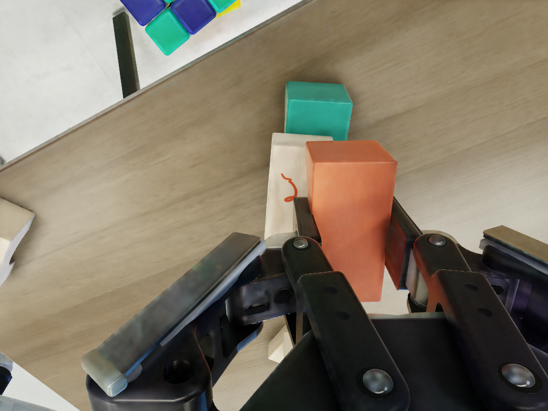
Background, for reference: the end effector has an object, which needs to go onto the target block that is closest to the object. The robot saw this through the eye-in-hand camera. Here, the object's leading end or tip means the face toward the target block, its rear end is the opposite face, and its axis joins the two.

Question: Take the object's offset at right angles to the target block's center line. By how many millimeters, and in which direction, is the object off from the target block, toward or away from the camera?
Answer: 4.0 mm toward the camera
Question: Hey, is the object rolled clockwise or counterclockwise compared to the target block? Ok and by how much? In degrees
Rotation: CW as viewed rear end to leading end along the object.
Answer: counterclockwise, 5°
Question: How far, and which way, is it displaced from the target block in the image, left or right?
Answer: 17.9 mm right
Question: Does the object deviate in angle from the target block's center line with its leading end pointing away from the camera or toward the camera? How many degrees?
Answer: away, 9°
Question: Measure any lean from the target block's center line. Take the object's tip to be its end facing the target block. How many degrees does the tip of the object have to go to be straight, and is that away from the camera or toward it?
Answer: 9°, toward the camera
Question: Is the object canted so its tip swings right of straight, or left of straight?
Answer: Left
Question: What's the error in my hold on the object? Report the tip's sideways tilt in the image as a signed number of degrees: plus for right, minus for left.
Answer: -3°
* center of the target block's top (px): (297, 204)
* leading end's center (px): (337, 206)
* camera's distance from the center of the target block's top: 19.5 cm
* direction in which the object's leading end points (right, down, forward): [-0.02, -0.40, 0.92]
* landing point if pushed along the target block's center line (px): (333, 191)
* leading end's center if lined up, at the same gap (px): (298, 220)
